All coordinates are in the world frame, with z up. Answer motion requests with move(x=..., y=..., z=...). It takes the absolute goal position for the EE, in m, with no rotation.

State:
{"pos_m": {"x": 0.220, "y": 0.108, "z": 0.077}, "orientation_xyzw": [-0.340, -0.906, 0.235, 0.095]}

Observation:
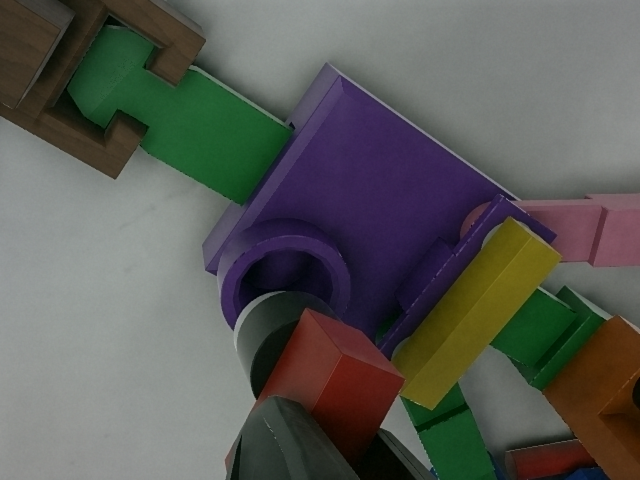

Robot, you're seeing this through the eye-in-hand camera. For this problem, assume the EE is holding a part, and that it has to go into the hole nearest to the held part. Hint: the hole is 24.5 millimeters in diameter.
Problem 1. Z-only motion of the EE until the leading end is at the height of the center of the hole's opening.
move(x=0.220, y=0.108, z=0.065)
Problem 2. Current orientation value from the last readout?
[-0.340, -0.906, 0.235, 0.095]
